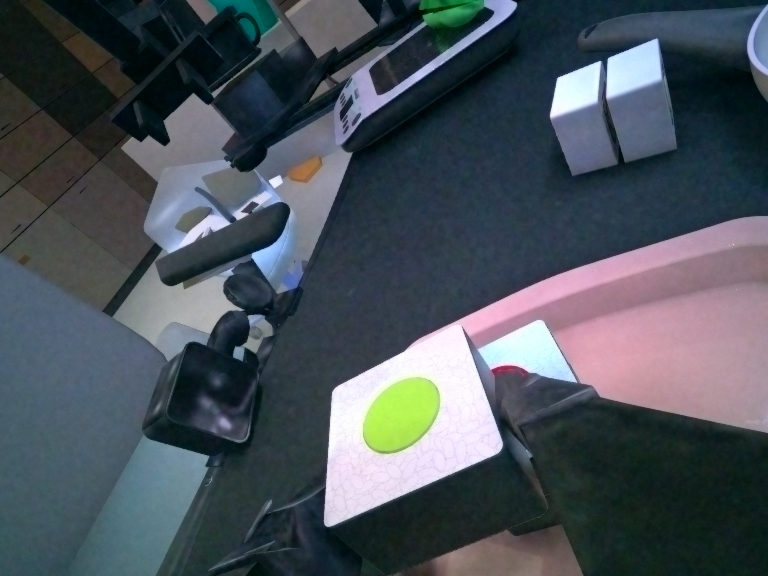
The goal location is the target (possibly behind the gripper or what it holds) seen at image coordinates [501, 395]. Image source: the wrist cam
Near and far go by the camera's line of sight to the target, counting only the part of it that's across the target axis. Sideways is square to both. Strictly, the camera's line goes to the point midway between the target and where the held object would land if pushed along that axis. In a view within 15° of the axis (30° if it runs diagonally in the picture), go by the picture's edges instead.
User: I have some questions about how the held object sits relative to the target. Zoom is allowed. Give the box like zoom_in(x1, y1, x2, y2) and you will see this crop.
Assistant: zoom_in(338, 146, 768, 576)
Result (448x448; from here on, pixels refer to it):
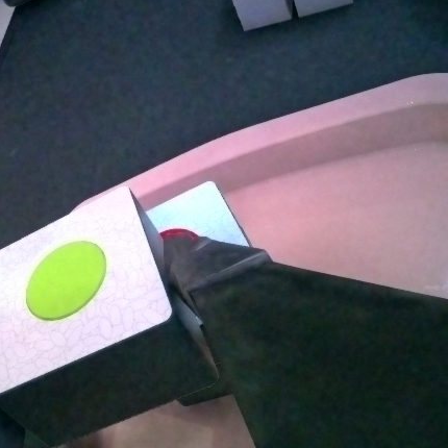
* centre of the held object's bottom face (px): [113, 335]
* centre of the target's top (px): [170, 259]
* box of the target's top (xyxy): [94, 176, 278, 356]
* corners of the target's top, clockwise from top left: [94, 235], [212, 176], [278, 294], [121, 356]
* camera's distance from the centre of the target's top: 12.5 cm
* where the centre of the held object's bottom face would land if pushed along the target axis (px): [132, 351]

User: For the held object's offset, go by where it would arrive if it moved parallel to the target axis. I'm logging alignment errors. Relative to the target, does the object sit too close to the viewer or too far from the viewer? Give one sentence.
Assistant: It sits too close to the viewer.

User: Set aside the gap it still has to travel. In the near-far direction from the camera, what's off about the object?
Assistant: It's too near the camera.

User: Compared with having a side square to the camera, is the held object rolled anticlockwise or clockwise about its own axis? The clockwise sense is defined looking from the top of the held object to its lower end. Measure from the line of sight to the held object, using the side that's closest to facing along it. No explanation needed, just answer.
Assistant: clockwise

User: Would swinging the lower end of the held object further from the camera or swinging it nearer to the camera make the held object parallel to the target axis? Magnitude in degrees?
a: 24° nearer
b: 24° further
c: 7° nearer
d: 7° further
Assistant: d

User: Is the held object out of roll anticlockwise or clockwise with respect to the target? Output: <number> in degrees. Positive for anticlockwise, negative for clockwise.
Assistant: 2

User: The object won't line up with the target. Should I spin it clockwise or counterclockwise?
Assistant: Spin it 2° clockwise.
